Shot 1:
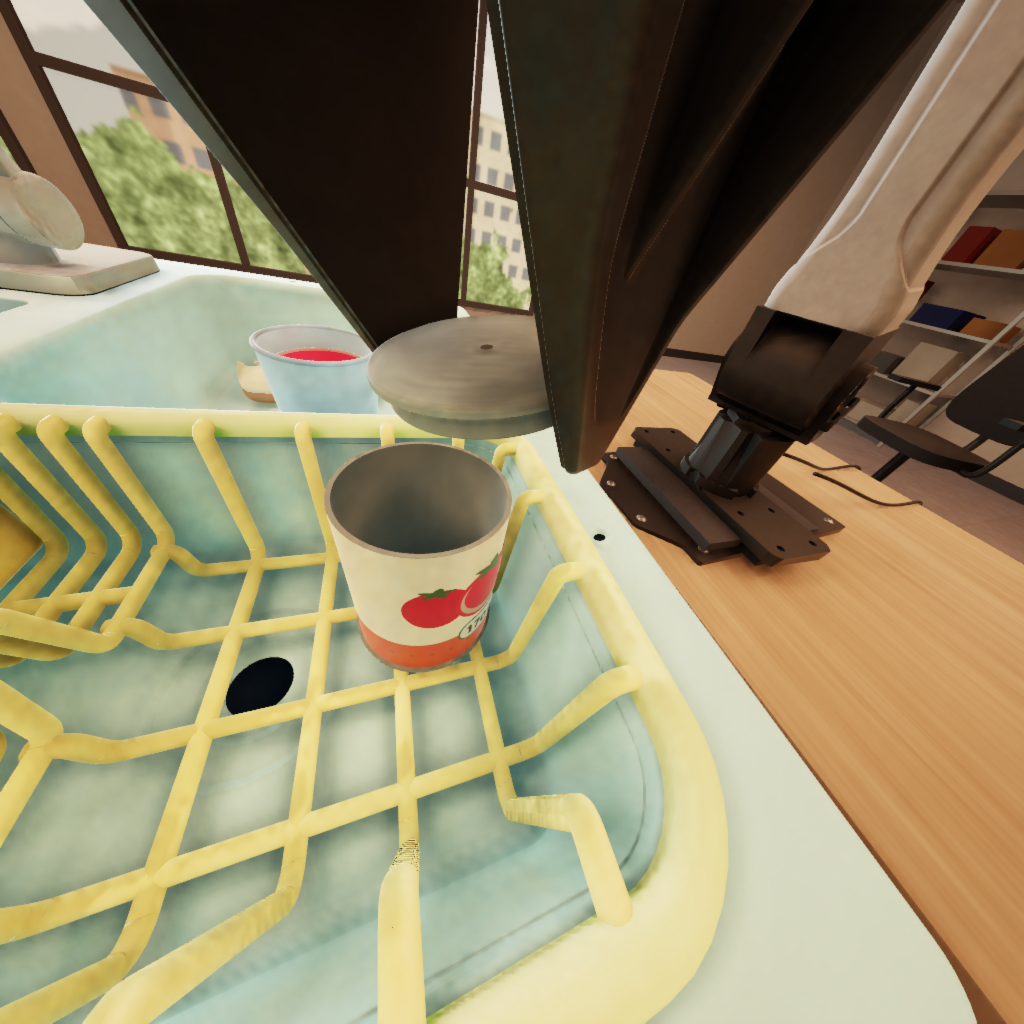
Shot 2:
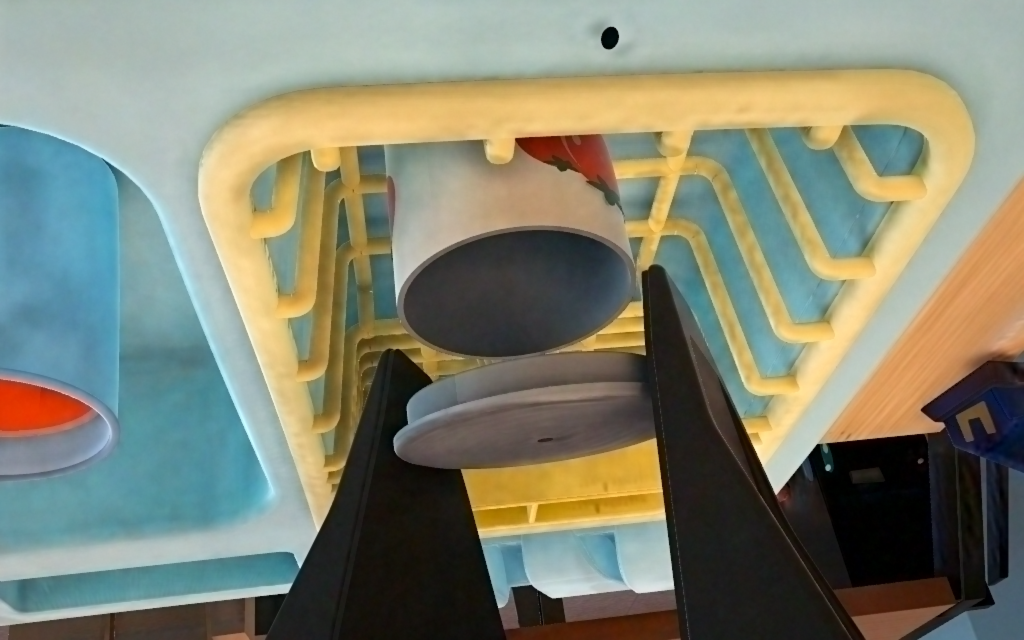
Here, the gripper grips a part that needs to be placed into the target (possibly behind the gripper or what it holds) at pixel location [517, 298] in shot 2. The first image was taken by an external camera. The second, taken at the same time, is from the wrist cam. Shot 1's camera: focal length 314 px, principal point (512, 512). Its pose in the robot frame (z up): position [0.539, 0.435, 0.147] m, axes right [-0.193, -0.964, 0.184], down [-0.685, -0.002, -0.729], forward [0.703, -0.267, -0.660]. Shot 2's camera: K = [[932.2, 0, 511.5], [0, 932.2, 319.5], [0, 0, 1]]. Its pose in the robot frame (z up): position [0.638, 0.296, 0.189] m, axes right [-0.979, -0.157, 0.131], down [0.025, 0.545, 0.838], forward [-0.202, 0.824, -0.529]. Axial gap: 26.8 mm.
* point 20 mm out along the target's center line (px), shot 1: (425, 415)
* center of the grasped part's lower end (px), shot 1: (490, 384)
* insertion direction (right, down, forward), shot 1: [-0.18, 0.73, 0.66]
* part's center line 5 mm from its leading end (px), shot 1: (488, 360)
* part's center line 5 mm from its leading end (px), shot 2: (543, 423)

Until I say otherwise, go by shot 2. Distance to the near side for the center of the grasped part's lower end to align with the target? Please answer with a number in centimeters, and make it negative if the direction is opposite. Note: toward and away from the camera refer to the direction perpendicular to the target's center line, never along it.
-1.36

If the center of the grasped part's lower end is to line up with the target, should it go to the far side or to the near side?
far side
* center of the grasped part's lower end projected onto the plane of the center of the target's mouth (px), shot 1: (476, 484)

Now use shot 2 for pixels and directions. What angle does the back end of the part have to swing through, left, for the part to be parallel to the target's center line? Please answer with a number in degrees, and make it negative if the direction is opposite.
-1
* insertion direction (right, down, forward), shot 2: [-0.13, -0.84, 0.53]
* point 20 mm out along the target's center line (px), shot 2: (533, 394)
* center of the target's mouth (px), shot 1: (424, 489)

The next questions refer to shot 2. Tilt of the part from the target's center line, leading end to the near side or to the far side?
near side

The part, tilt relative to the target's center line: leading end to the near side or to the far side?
near side
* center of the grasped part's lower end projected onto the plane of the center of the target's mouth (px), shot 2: (515, 255)
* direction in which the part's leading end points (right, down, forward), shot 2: [-0.13, -0.94, 0.33]
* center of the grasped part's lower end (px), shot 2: (538, 392)
